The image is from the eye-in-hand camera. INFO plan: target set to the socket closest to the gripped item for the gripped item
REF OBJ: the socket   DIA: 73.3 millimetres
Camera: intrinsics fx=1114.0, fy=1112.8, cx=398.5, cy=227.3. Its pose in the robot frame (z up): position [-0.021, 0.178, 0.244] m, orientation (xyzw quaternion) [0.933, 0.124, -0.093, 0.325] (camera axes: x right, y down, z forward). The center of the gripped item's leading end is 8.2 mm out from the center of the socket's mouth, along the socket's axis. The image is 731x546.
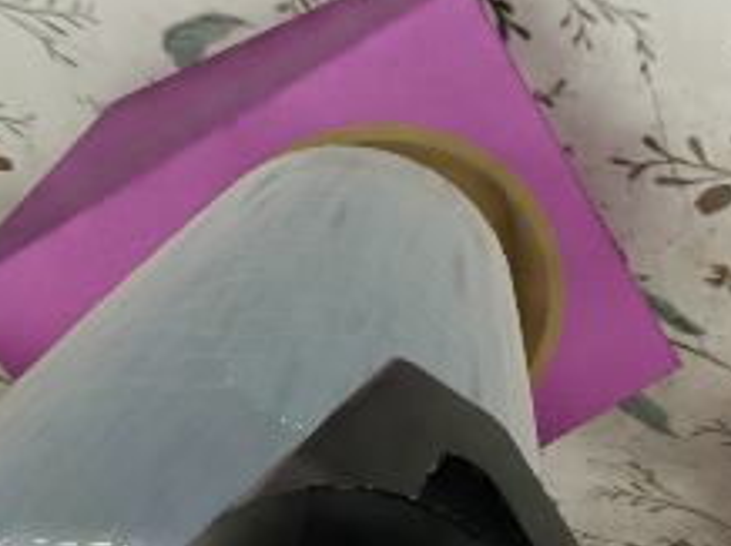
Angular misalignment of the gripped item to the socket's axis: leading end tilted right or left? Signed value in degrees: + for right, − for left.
13

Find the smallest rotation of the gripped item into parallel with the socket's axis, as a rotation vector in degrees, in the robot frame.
[-5, 11, -3]

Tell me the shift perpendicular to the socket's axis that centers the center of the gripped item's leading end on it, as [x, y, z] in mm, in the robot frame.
[7.9, -3.8, -0.9]

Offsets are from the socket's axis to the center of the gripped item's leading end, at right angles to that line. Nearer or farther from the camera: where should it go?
farther

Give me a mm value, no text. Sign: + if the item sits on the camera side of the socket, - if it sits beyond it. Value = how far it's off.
6.5

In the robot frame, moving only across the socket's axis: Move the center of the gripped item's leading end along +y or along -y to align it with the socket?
-y

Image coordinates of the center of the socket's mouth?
(380, 308)

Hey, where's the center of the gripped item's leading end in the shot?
(349, 300)

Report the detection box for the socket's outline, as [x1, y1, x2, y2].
[206, 140, 549, 460]

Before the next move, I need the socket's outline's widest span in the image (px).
344 px

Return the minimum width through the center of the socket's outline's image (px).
317 px

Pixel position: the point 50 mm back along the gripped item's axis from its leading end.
(305, 425)

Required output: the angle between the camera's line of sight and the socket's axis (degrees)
23°

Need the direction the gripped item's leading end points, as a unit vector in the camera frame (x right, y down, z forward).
[0.10, -0.34, 0.93]

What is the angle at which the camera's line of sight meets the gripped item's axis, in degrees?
25°

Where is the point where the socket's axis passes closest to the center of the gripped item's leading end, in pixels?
(384, 322)

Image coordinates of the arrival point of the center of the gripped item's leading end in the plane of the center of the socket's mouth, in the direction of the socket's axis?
(346, 286)

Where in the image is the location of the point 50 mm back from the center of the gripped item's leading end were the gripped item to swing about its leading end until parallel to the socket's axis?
(371, 414)
